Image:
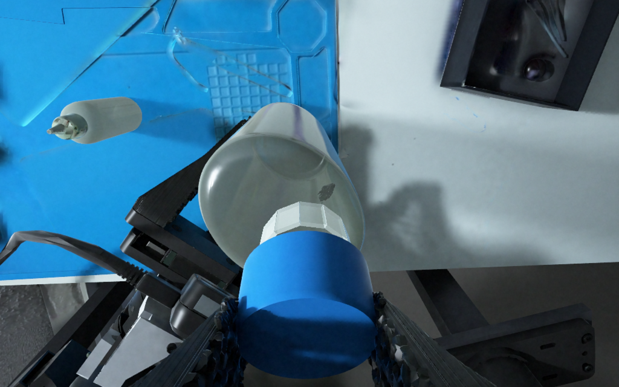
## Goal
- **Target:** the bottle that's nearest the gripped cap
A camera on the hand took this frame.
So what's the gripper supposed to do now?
Tilt the gripped cap's rear end 17° toward the viewer, pivoting on its leading end. Then push it straight on.
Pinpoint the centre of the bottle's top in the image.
[306, 267]
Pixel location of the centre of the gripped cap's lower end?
[306, 277]
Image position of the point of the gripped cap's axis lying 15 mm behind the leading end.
[306, 320]
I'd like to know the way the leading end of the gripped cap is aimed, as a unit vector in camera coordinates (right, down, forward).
[-0.02, -0.58, 0.81]
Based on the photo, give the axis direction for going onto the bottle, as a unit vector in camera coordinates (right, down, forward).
[-0.03, -0.32, 0.95]
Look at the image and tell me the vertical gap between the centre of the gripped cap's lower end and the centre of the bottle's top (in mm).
6.2
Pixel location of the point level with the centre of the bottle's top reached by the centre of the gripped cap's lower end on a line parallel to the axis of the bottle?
[305, 267]
